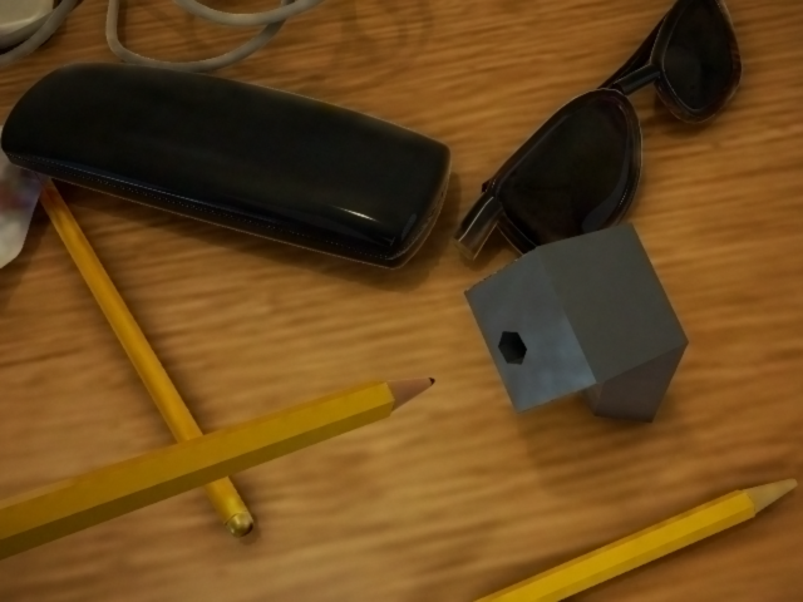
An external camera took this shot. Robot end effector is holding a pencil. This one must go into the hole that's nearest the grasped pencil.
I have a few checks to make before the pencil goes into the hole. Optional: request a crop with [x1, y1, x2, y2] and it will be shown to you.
[310, 230, 570, 490]
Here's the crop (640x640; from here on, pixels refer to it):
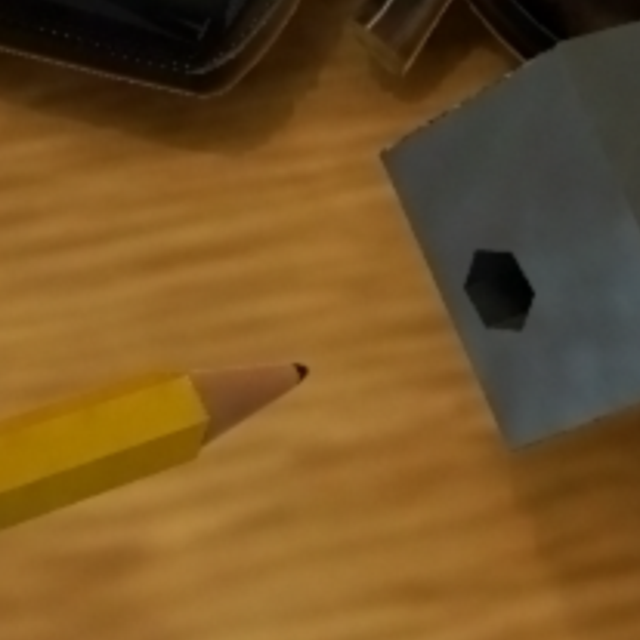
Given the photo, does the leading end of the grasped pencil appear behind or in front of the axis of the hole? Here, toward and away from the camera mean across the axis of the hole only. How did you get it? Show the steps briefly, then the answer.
Leading end at (305, 369), hole at (498, 290)
Gap along the axis ≈ 25.9 mm
Pushed straight in, it lands at (511, 292)
Its miss has a component of 11.0 px toward the viewer
Scale that way ≈ 7.88 px/mm
Offset = 11.0 / 7.88 = 1.4 mm
=> in front
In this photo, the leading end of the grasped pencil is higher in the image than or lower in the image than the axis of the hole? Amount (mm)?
lower, 0.6 mm
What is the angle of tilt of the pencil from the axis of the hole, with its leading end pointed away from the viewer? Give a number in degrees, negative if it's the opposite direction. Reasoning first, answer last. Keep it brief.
Leading end at (305, 369)
20 mm back along its center line: (121, 433)
If it were straight, that would be at (115, 441)
The difference has a component of 7.6 px toward the viewer
At about 7.31 px/mm, that's 7.6 / 7.31 = 1.0 mm
Its rear end leans asin(1.0 / 20) = 3° that way, so its leading end points away from the viewer
=> 3
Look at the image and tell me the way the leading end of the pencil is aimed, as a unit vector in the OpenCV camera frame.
[0.73, -0.17, 0.67]
